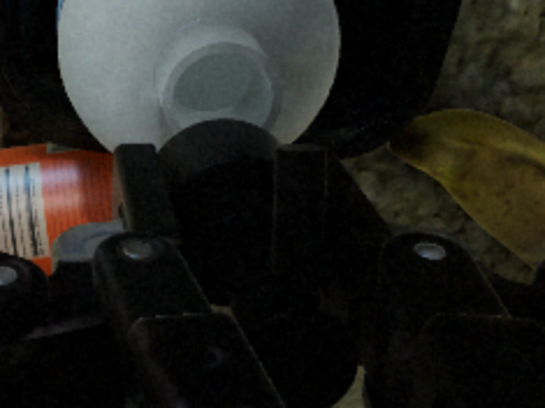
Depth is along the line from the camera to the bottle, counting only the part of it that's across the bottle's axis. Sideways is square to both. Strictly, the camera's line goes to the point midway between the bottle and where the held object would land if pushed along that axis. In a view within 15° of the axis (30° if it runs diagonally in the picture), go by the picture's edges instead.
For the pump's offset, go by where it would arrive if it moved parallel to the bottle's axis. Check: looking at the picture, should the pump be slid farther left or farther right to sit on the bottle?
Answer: Farther right
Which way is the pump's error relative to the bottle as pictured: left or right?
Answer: Left
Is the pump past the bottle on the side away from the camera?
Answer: Yes
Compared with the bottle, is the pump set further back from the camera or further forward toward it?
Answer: Further back
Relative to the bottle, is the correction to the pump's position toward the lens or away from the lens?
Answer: Toward the lens
